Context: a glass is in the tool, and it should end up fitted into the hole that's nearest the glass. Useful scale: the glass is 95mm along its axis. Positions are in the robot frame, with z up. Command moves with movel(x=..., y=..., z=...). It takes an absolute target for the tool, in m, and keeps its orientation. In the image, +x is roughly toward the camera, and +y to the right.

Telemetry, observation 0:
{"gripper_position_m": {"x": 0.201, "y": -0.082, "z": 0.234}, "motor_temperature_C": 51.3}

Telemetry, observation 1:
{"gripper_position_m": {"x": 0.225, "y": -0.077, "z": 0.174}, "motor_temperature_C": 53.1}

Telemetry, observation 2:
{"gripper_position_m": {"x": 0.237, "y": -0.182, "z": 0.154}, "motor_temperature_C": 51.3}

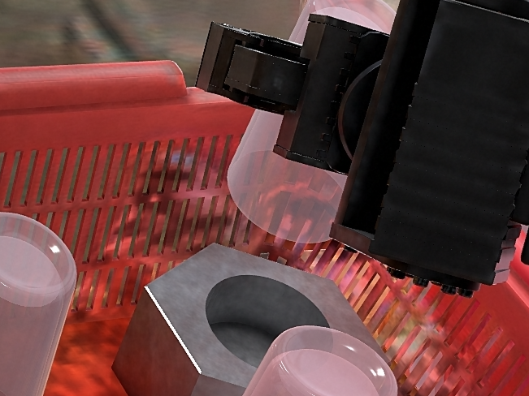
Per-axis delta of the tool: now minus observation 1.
{"x": 0.012, "y": -0.105, "z": -0.020}
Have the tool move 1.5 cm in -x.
movel(x=0.222, y=-0.182, z=0.154)
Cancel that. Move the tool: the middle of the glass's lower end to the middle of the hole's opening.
movel(x=0.256, y=-0.170, z=0.101)
